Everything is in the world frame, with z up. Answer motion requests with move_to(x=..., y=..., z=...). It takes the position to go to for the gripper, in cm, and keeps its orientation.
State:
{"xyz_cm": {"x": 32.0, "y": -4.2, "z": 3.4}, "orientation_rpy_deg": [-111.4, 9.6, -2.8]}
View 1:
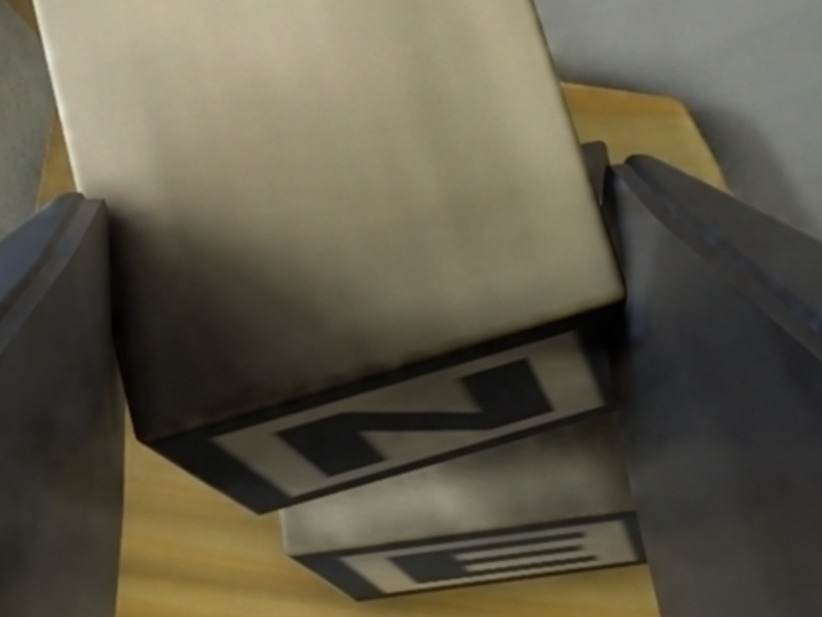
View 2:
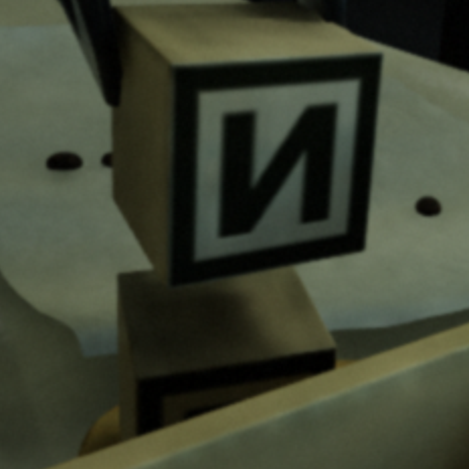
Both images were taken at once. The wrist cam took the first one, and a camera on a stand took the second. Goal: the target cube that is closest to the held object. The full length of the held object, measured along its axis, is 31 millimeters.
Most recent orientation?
[-111.4, 9.6, -2.8]
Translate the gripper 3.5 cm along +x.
move_to(x=35.5, y=-4.2, z=3.4)
